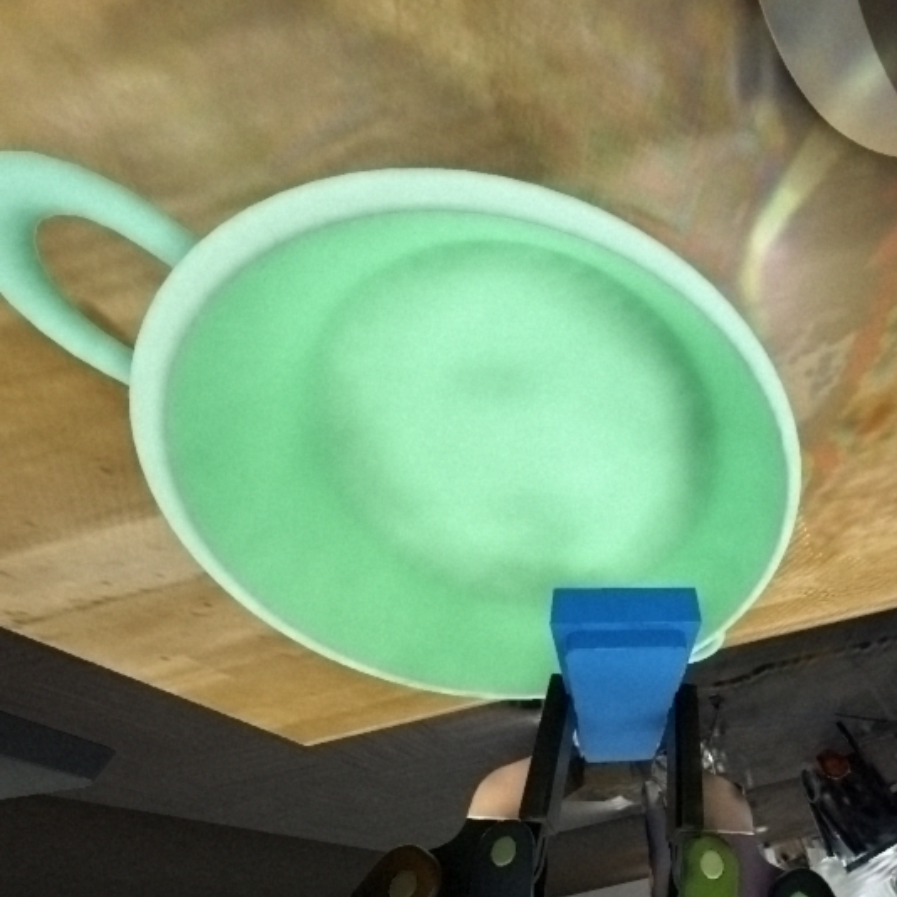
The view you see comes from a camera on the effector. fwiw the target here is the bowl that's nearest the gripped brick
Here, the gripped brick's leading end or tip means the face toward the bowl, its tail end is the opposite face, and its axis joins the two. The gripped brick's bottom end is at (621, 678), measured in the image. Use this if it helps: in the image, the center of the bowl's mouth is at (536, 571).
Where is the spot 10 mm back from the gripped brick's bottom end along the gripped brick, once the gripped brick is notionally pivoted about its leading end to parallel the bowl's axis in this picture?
(625, 707)
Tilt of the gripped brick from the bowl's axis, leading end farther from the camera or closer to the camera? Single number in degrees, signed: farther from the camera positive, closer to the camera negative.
-5
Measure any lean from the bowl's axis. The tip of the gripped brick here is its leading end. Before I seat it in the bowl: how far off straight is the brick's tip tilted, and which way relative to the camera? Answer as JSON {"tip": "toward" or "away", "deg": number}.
{"tip": "toward", "deg": 5}
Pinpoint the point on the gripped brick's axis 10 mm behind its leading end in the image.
(622, 709)
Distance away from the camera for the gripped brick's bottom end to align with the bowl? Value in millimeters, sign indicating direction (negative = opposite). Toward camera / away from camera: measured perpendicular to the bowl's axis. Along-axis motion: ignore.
-30.7
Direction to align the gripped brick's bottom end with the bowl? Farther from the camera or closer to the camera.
closer
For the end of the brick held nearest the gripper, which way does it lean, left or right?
left
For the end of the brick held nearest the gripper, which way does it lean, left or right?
left
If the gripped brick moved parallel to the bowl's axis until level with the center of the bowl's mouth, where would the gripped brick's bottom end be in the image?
(614, 628)
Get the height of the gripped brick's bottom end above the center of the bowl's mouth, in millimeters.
20.2 mm
